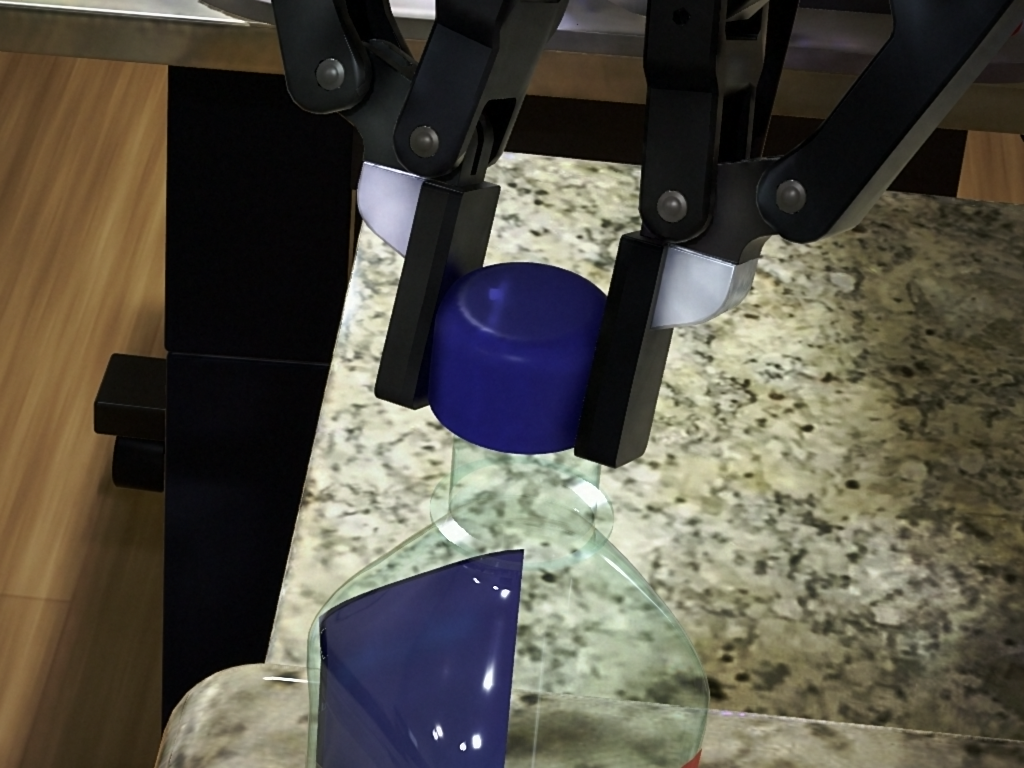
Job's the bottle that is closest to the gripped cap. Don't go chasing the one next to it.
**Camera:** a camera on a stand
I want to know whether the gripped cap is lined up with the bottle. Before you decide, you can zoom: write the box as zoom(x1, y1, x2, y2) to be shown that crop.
zoom(350, 250, 660, 560)
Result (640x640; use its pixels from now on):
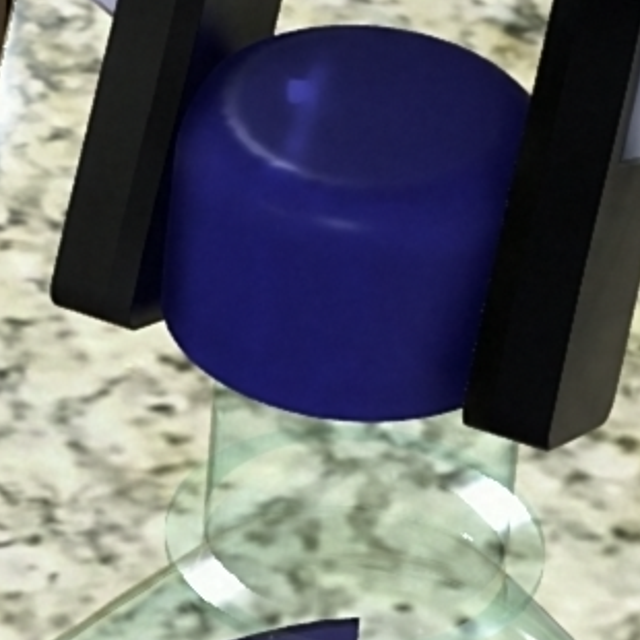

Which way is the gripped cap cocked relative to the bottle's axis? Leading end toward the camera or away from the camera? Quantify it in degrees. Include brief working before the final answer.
Leading end at (351, 312)
20 mm back along its center line: (371, 107)
If it were straight, that would be at (369, 105)
The difference has a component of 2.5 px toward the camera
At about 6.7 px/mm, that's 2.5 / 6.7 = 0.4 mm
Its upper end leans asin(0.4 / 20) = 1° that way, so its leading end points away from the camera
So: away, 1°

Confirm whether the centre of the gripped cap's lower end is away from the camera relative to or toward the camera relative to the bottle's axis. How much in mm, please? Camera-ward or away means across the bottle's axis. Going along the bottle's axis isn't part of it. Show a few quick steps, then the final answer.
Leading end at (351, 312), bottle at (367, 400)
Gap along the axis ≈ 7.2 mm
Pushed straight on, it lands at (345, 385)
Its miss has a component of 12.9 px away from the camera
Scale that way ≈ 6.96 px/mm
Offset = 12.9 / 6.96 = 1.9 mm
So: away, 1.9 mm

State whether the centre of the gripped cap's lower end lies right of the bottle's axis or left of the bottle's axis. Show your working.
Leading end at (351, 312), bottle at (367, 400)
Gap along the axis ≈ 7.2 mm
Pushed straight on, it lands at (345, 385)
Its miss has a component of 24.0 px left
Scale that way ≈ 12.21 px/mm
Offset = 24.0 / 12.21 = 2.0 mm
So: left

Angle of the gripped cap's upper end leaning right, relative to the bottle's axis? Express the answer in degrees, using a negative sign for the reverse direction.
0
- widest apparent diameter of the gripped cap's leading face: 384 px
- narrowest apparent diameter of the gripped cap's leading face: 220 px
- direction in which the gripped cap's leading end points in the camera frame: [-0.08, 0.82, 0.57]
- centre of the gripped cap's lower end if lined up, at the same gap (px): (374, 327)
